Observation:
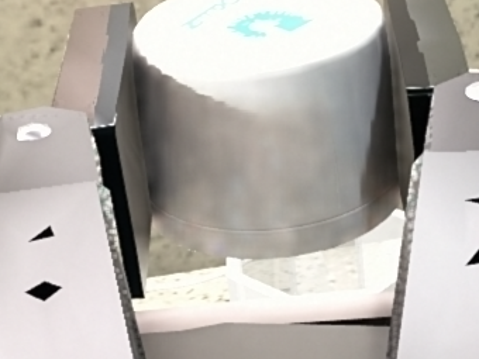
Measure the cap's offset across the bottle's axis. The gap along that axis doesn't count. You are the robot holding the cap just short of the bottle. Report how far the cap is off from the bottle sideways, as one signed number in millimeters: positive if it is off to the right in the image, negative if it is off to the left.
-5.7 mm
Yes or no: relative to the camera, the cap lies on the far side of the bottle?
No
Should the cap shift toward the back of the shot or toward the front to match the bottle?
Toward the back
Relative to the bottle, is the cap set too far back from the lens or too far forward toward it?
Too far forward toward the lens, 2.0 mm.
